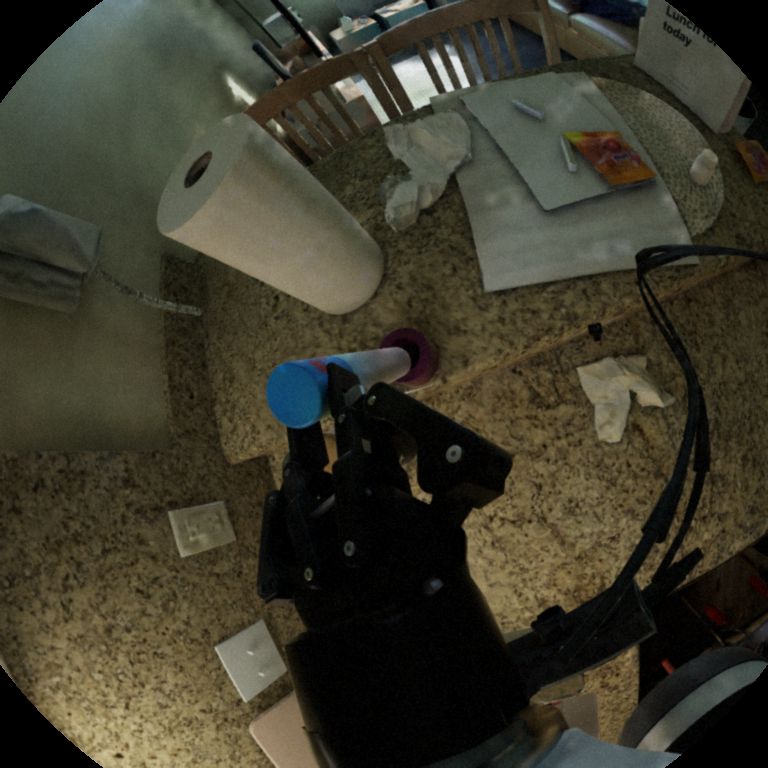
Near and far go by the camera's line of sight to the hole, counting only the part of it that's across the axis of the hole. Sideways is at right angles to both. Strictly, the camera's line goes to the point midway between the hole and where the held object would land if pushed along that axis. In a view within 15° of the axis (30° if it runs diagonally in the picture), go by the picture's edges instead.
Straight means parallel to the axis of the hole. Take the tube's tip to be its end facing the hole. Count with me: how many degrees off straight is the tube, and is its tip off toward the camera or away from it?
12 degrees, away from the camera.
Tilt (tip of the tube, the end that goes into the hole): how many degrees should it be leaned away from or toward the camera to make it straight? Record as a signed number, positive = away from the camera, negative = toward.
-12°
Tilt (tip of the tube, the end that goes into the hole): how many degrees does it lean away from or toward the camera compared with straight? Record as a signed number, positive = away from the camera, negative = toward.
12°
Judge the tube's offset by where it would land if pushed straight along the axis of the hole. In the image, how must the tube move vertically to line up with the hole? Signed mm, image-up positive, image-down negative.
+11 mm
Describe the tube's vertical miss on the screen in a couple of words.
Too far down
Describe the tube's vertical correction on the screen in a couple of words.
Move it up
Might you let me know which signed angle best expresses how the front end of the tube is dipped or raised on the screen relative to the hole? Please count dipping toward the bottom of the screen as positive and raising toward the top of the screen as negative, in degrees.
-10°
